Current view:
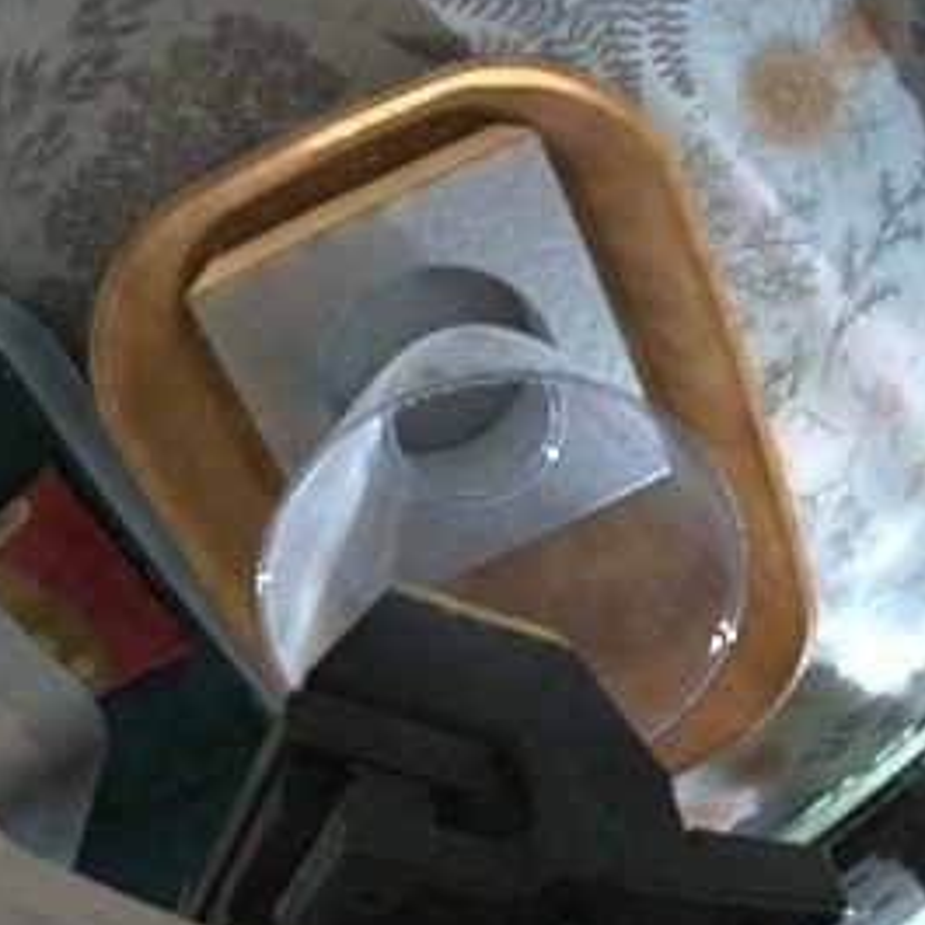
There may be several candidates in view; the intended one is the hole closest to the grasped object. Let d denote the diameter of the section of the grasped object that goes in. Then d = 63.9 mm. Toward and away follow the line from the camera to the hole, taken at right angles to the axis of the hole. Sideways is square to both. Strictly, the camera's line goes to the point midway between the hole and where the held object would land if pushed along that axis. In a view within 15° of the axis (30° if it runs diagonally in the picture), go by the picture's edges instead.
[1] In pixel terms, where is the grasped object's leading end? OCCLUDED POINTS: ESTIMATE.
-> (472, 418)

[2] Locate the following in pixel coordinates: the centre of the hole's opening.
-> (439, 388)

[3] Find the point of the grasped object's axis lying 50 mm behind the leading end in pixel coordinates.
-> (486, 495)

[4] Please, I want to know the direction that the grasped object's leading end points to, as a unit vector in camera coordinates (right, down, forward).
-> [-0.01, -0.26, 0.97]

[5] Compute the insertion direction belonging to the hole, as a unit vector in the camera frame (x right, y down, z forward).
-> [-0.11, -0.28, 0.95]

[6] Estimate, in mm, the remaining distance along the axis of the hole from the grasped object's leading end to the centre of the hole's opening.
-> Can't tell exactly from this far: about 0 to 15 mm. A closer look would settle it.

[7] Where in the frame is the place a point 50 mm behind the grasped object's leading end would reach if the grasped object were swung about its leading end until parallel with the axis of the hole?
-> (509, 498)

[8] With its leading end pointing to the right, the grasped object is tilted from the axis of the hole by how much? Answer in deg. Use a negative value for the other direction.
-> 4.8

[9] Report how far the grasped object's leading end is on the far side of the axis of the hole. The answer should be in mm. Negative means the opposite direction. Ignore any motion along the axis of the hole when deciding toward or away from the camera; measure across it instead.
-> 9.7

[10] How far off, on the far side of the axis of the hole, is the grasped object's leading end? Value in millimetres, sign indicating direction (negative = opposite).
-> 9.7

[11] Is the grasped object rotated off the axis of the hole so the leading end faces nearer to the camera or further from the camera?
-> Further

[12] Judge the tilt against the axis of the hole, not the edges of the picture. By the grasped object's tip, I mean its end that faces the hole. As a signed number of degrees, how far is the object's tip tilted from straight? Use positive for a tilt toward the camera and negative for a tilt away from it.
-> -3.0°

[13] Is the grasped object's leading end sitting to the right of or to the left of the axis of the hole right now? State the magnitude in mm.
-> Right, 5.1 mm

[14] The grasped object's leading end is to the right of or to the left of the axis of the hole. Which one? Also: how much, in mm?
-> Right, 5.1 mm

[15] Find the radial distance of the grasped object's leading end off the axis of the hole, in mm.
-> 11.0 mm
